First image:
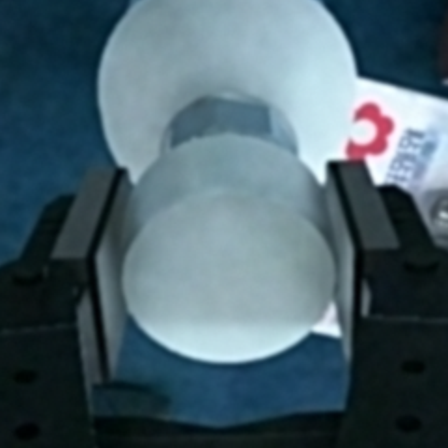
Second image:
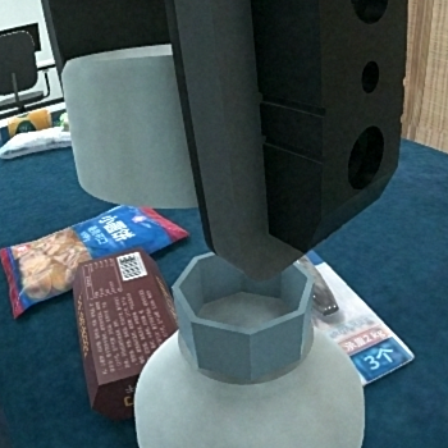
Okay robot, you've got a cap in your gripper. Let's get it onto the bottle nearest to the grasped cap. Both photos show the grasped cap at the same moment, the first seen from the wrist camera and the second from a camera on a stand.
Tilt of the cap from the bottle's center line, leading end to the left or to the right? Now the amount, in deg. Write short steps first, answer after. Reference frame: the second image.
Leading end at (192,158)
10 mm back along its center line: (188,95)
If it were straight, that would be at (187,96)
The difference has a component of 1.3 px to the right
At about 6.69 px/mm, that's 1.3 / 6.69 = 0.2 mm
Its rear end leans asin(0.2 / 10) = 1° that way, so its leading end points to the left
So: Left, 1 degree
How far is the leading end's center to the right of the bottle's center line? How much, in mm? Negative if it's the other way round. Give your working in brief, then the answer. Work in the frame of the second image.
Leading end at (192,158), bottle at (244,282)
Gap along the axis ≈ 30.4 mm
Pushed straight on, it lands at (206,304)
Its miss has a component of 38.7 px to the left
Scale that way ≈ 4.89 px/mm
Offset = 38.7 / 4.89 = 7.9 mm
So: -7.9
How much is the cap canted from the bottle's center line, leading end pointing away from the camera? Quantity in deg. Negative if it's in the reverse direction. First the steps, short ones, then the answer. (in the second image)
If it were straight, the cap would be seen about 70° from end-on
It's seen about 71° from end-on
Its rear end leans 71 - 70 = 1° further from the camera, so its leading end points nearer to the camera
So: -1
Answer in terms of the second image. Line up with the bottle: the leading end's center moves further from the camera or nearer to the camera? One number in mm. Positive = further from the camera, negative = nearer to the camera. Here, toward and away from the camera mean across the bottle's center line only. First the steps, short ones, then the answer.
The second image: leading end at (192,158), bottle at (244,282)
The first image: leading end at (227,224), bottle at (229,188)
Let g be the gap along the axis, d the offset away from the second image's camera, and s the offset to the right in the second image
s ≈ -7.9 mm
In the second image it looks 19.7 mm out along the axis: 0.78 g + 0.62 d + 0.04 s = 19.7
In the first image it looks -0.4 mm across the axis (right is positive): 0.81 d - 0.58 s = -0.4
Solving: g = 30.6 mm, d = -6.2 mm
So: 6.2
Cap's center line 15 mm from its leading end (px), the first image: (229,276)
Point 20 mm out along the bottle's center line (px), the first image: (230,239)
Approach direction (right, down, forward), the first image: [0.01, -0.38, 0.92]
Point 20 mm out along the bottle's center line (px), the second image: (241,196)
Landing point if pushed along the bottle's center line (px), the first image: (226,146)
